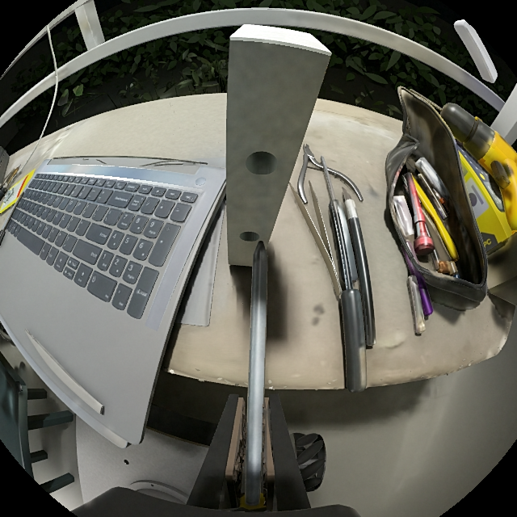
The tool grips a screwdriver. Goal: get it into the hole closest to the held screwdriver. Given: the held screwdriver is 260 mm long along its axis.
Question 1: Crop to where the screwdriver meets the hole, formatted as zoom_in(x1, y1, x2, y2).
zoom_in(230, 200, 330, 300)
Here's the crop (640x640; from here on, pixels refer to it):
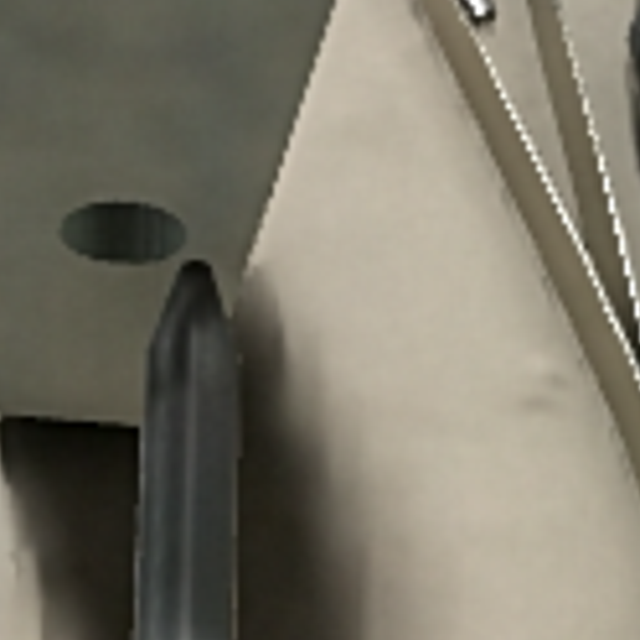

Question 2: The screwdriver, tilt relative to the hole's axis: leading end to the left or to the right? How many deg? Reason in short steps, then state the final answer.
Leading end at (195, 258)
30 mm back along its center line: (184, 608)
If it were straight, that would be at (180, 607)
The difference has a component of 3.8 px to the right
At about 12.97 px/mm, that's 3.8 / 12.97 = 0.3 mm
Its tail end leans asin(0.3 / 30) = 1° that way, so its leading end points to the left
Answer: 1° left

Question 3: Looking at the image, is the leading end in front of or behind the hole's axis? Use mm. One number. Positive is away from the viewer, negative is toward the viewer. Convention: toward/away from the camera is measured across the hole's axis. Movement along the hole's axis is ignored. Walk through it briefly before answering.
Leading end at (195, 258), hole at (123, 234)
Gap along the axis ≈ 0.8 mm
Pushed straight in, it lands at (195, 250)
Its miss has a component of 12.5 px away from the viewer
Scale that way ≈ 5.67 px/mm
Offset = 12.5 / 5.67 = 2.2 mm
Answer: 2.2

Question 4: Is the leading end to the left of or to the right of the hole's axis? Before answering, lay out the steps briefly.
Leading end at (195, 258), hole at (123, 234)
Gap along the axis ≈ 0.8 mm
Pushed straight in, it lands at (195, 250)
Its miss has a component of 73.1 px to the right
Scale that way ≈ 11.84 px/mm
Offset = 73.1 / 11.84 = 6.2 mm
Answer: Right

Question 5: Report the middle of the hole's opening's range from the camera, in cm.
11.7 cm

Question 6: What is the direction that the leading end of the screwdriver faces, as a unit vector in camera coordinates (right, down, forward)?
[0.03, -0.92, 0.39]

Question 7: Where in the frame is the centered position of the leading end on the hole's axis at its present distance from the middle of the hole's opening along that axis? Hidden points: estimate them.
(122, 242)
